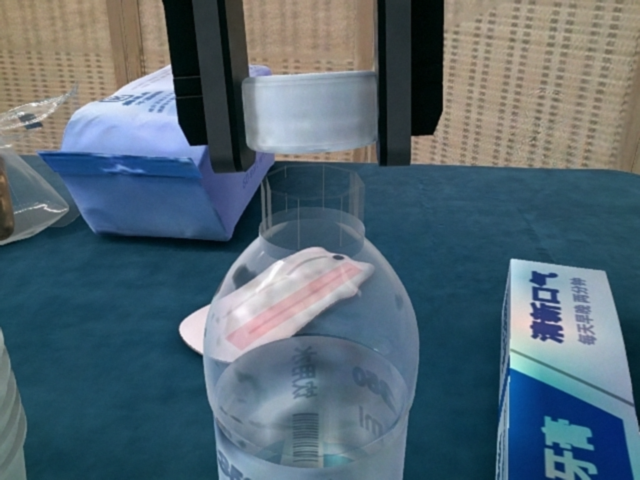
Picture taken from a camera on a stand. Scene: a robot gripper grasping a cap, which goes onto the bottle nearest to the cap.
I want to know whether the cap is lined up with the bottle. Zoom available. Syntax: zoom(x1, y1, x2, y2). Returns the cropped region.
zoom(220, 50, 420, 250)
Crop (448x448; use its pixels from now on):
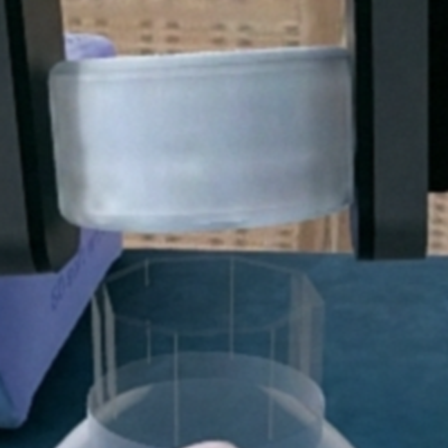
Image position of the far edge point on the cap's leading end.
[210, 197]
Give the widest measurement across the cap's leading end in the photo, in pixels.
296 px
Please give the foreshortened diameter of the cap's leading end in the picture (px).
35 px
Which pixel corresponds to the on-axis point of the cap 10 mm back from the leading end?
[203, 114]
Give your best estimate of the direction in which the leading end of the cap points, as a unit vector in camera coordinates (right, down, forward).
[0.05, 0.96, 0.27]
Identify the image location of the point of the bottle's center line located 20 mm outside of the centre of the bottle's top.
[206, 103]
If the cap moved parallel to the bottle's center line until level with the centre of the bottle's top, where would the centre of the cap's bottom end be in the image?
[208, 291]
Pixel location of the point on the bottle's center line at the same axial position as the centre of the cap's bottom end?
[206, 214]
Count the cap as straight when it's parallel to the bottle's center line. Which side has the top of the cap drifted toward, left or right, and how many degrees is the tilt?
Left, 3°
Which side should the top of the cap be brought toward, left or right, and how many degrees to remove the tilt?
Right, 3°
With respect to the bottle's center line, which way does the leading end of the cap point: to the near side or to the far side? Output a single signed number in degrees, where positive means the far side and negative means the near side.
-11
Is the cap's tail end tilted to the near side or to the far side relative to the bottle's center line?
far side
